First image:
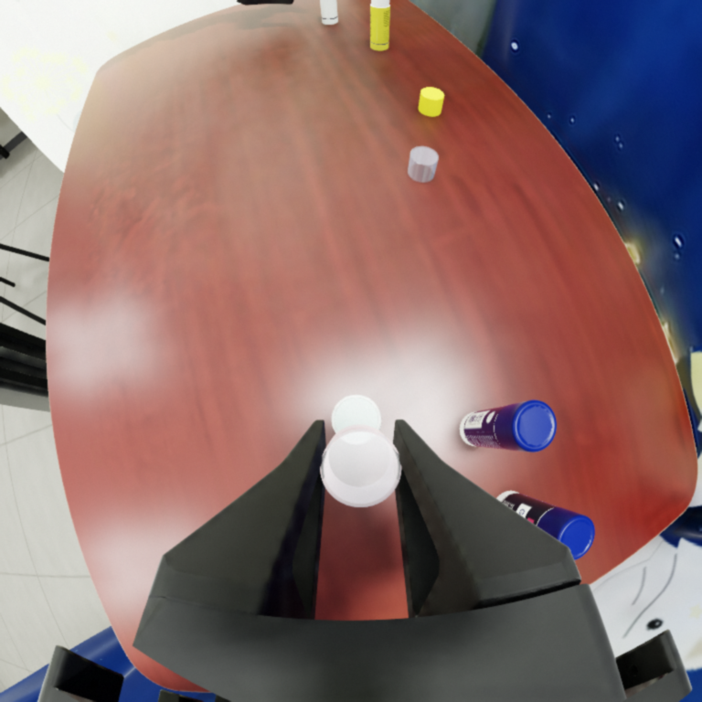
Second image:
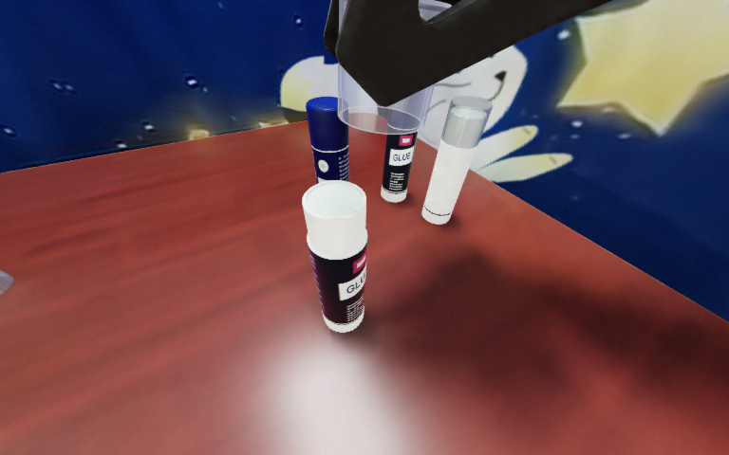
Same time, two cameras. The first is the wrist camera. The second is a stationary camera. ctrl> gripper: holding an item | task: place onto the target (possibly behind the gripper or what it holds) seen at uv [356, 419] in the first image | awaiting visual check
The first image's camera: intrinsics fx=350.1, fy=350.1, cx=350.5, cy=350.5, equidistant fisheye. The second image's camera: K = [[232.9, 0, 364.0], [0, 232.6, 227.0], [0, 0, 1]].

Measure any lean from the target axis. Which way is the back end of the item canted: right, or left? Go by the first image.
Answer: It's canted right.

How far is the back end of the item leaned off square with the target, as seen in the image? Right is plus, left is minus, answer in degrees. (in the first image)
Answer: 2°

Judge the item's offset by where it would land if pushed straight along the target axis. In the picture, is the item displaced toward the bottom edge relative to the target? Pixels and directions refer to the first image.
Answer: Yes

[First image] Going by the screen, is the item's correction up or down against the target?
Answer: The correction is up on the screen.

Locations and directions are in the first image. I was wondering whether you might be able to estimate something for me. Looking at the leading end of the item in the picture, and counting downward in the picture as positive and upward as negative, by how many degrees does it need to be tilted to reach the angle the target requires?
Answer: +4°

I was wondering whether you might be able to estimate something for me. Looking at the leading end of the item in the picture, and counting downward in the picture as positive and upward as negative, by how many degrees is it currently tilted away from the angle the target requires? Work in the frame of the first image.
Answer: -4°

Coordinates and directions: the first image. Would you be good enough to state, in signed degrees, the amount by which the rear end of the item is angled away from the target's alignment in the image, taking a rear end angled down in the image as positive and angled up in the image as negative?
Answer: +4°

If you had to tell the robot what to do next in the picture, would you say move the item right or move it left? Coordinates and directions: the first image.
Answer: I'd say move it left.
